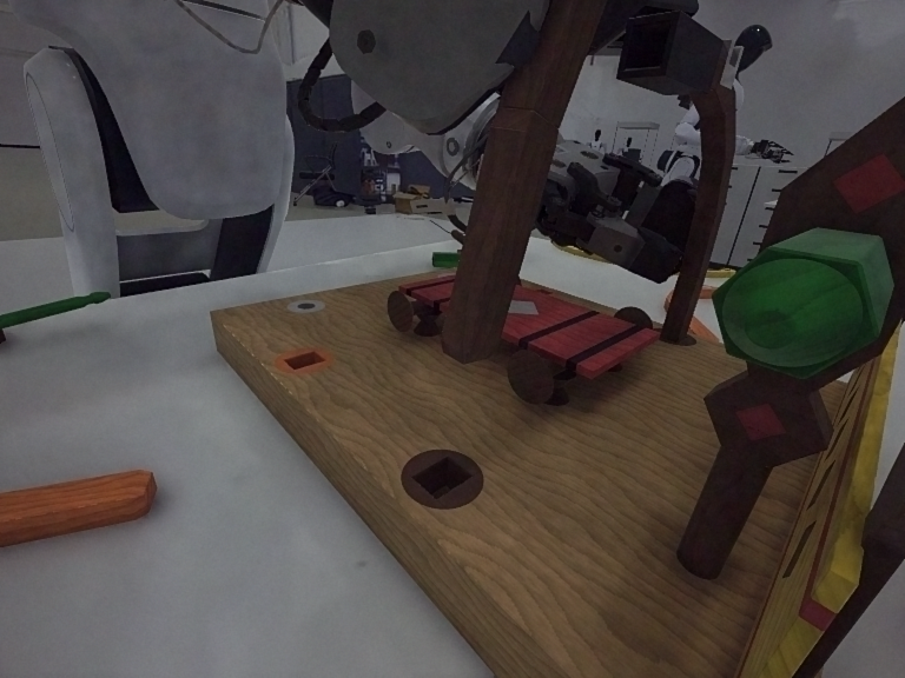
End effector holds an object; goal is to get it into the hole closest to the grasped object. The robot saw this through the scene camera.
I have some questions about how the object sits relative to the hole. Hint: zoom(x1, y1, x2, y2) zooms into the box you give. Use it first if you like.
zoom(330, 150, 760, 580)
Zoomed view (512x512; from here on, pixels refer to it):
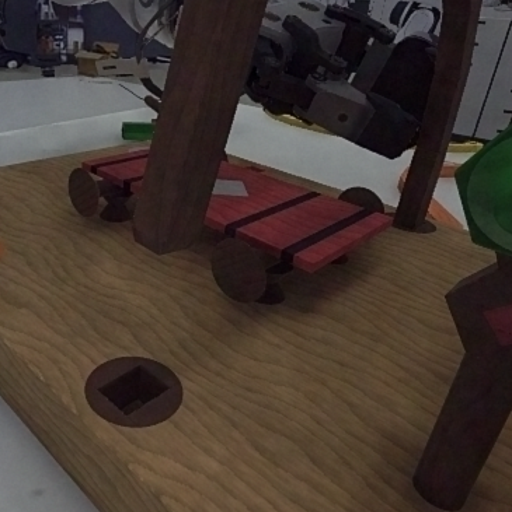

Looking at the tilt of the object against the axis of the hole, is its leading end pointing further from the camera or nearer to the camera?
nearer

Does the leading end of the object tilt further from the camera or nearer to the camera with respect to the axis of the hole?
nearer

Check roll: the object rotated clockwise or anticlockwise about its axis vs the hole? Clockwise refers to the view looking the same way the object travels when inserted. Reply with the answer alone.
anticlockwise

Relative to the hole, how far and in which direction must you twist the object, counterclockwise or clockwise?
Twist it 4° clockwise.

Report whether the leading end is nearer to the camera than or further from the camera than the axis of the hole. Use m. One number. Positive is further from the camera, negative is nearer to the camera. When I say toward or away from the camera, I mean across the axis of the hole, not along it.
+0.0049

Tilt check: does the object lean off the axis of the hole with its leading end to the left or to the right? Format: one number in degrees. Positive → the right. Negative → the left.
-9
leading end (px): [162, 245]
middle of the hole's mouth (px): [134, 388]
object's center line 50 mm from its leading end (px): [215, 42]
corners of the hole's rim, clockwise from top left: [99, 389], [140, 365], [168, 388], [126, 414]
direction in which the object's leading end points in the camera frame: [-0.22, 0.91, 0.35]
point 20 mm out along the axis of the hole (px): [138, 331]
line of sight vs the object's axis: 68°
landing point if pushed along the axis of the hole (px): [150, 378]
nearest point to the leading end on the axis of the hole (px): [144, 252]
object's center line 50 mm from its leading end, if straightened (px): [181, 37]
